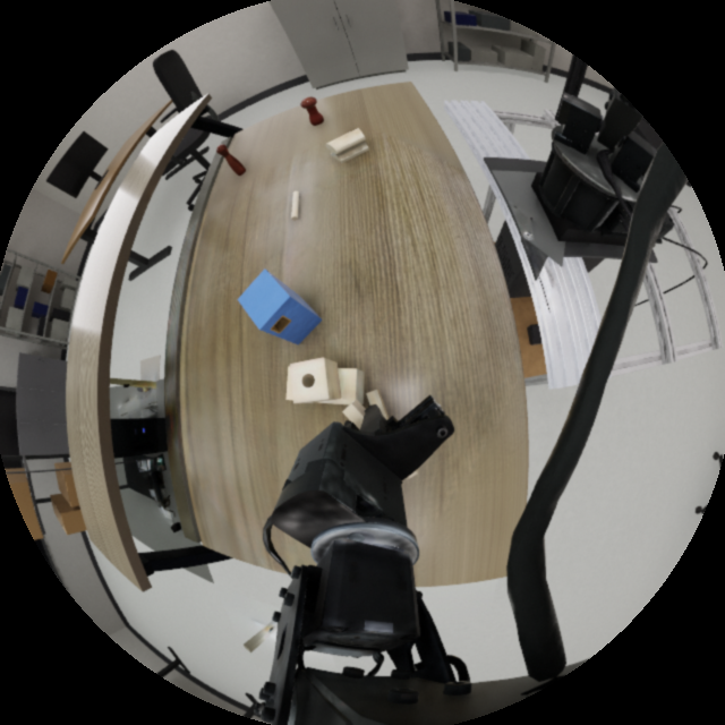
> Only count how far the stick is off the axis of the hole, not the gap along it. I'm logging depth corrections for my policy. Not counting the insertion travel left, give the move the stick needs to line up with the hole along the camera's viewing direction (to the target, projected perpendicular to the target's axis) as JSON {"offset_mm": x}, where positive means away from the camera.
{"offset_mm": 7.1}

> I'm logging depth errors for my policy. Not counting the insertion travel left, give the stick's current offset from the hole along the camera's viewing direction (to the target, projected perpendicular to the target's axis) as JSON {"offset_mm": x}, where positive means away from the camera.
{"offset_mm": -7.1}

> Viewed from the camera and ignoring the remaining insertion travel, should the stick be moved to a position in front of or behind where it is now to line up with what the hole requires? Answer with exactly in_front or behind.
behind

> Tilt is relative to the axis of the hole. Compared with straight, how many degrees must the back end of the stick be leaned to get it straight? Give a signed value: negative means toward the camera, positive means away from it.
-12°

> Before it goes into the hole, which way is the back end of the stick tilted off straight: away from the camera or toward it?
The back end is tilted 12° away from the camera.
